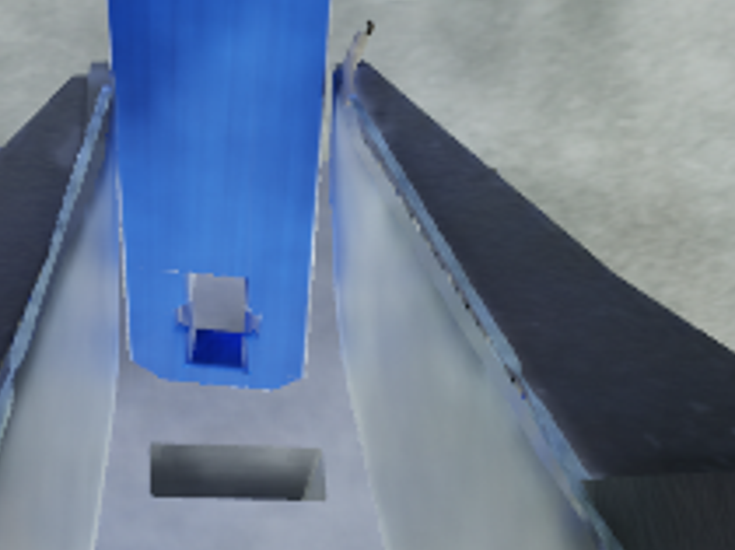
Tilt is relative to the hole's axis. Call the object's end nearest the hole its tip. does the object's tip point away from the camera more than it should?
yes
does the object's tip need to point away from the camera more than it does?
no
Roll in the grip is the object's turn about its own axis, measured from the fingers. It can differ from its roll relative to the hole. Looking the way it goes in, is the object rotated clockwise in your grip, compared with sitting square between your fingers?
Yes
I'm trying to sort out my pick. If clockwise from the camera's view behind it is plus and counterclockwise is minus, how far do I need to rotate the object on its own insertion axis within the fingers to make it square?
-8°
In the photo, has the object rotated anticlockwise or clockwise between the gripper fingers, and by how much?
It has rotated 8° clockwise between the fingers.
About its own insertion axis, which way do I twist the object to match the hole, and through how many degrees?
Counterclockwise, through 9 degrees.
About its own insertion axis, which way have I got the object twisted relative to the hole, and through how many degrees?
Clockwise, through 9 degrees.
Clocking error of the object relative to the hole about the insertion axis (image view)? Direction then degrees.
CW 9 deg
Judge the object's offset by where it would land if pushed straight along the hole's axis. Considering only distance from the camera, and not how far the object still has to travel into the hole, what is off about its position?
It is too close to the camera
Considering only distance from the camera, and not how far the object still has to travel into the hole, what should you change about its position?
Move it farther from the camera
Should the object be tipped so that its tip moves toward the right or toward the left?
Its tip should move toward the left.
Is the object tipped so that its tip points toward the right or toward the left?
Its tip points toward the right.
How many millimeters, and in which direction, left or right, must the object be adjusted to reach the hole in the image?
4.2 mm, right
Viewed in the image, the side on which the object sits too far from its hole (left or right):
Left
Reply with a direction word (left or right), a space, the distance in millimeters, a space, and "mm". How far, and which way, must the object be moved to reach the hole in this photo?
right 4.2 mm
